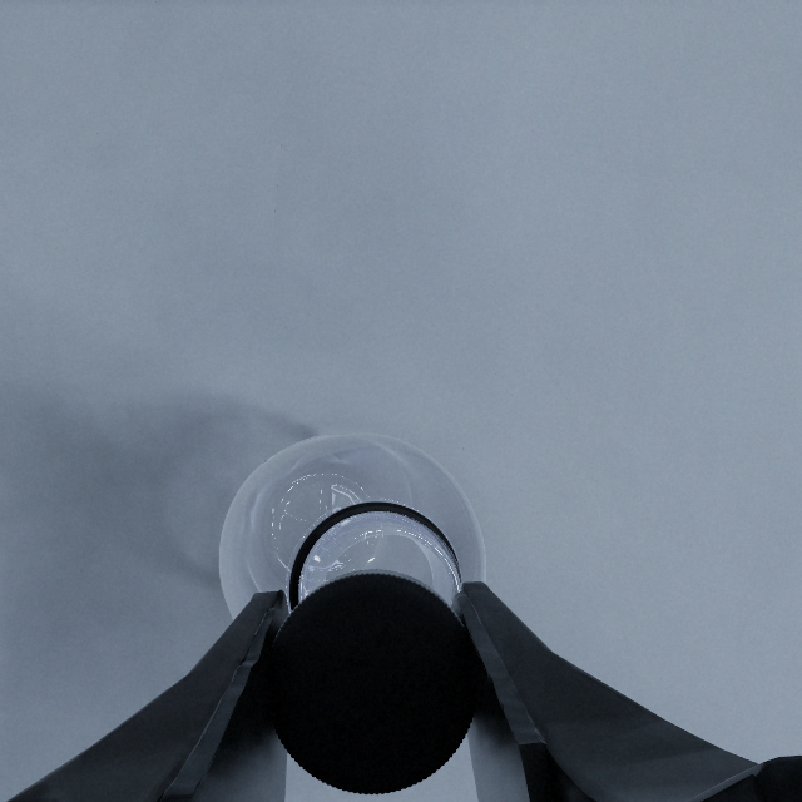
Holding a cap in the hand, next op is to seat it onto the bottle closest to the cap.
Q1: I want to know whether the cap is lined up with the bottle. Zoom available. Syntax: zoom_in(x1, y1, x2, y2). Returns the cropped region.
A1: zoom_in(190, 382, 610, 802)
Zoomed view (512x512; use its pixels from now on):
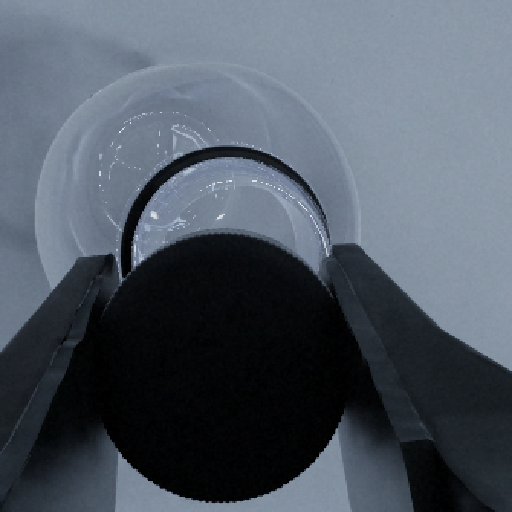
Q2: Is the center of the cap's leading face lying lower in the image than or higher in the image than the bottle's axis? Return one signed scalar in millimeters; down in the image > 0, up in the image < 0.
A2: 8.8
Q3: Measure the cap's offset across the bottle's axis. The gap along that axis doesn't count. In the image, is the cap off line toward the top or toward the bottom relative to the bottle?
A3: Toward the bottom
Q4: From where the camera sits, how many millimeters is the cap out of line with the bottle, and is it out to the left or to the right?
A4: 3.1 mm, to the left
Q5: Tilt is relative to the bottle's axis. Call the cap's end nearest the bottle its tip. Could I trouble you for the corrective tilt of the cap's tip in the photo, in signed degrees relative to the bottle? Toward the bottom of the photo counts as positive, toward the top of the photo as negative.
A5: -5.9°
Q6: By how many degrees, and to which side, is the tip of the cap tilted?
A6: 7.7° to the right
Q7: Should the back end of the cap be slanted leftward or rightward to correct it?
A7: It should be slanted rightward.
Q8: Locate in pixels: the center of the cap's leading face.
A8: (223, 350)
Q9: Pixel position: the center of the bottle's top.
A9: (240, 269)
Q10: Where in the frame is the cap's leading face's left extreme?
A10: (102, 352)
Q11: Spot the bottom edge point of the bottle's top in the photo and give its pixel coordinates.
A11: (240, 365)
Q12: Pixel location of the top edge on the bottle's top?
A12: (240, 173)
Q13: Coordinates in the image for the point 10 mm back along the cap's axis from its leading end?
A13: (222, 361)
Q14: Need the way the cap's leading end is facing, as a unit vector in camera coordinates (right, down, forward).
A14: [-0.02, 0.17, 0.99]
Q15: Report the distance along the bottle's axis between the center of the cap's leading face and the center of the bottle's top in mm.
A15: Unclear from nearly end-on: probably 0 to 9 mm. A side view would help.
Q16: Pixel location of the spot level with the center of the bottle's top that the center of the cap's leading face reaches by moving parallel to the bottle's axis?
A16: (217, 337)
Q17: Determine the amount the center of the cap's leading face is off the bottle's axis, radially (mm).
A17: 9.4
